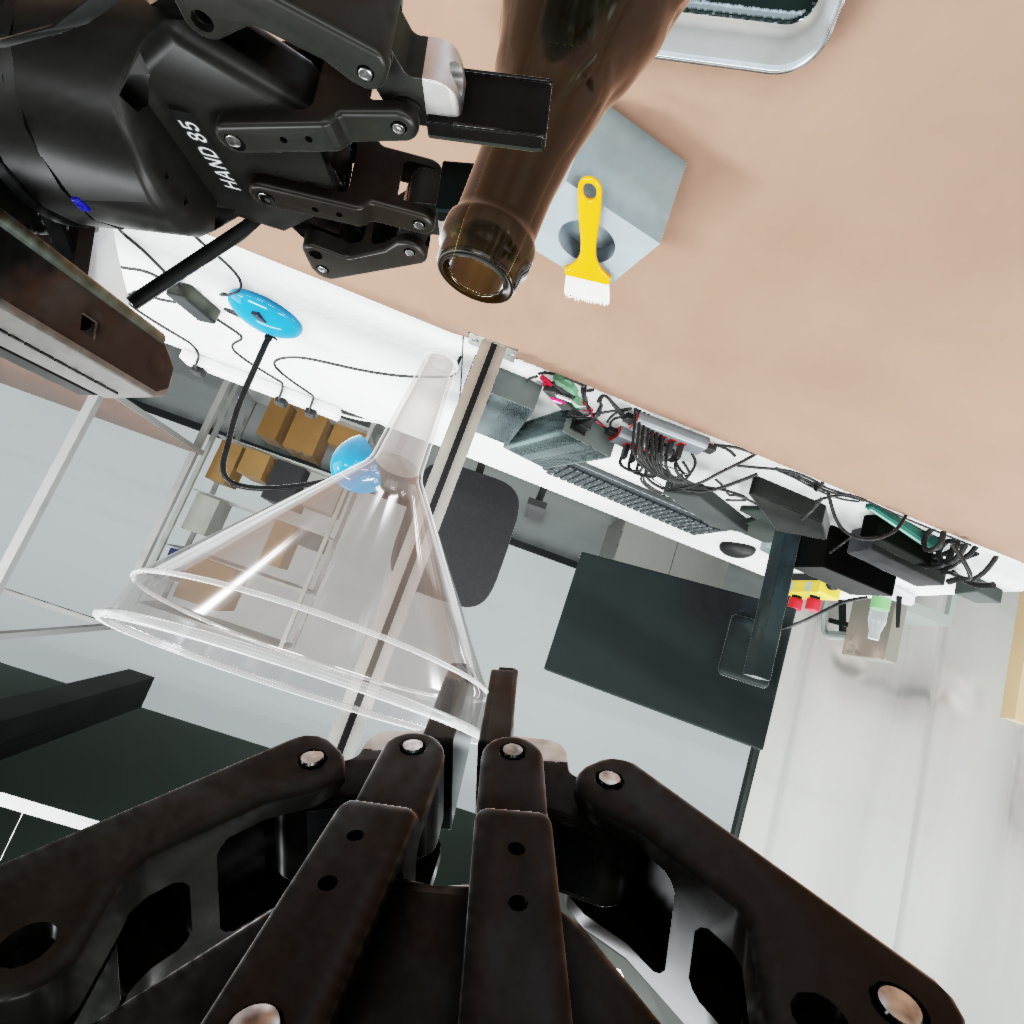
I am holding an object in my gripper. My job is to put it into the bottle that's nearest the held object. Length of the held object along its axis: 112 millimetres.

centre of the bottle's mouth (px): [475, 278]
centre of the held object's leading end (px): [441, 360]
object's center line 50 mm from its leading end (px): [388, 485]
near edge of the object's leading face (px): [446, 349]
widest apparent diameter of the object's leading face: 37 px
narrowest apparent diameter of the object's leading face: 22 px
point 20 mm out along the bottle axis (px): [455, 328]
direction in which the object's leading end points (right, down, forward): [0.27, -0.86, 0.42]
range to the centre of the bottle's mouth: 21.2 cm
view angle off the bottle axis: 59°
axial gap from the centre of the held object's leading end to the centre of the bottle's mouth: 31 mm
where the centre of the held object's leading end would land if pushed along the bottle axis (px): [473, 282]

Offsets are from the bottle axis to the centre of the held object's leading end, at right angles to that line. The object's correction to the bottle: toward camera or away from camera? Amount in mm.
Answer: Toward camera, 3 mm.

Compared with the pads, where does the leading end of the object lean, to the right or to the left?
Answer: right

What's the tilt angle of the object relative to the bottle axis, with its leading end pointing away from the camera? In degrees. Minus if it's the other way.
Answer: 14

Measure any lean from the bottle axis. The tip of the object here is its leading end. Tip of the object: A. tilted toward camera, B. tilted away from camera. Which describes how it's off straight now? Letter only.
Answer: B
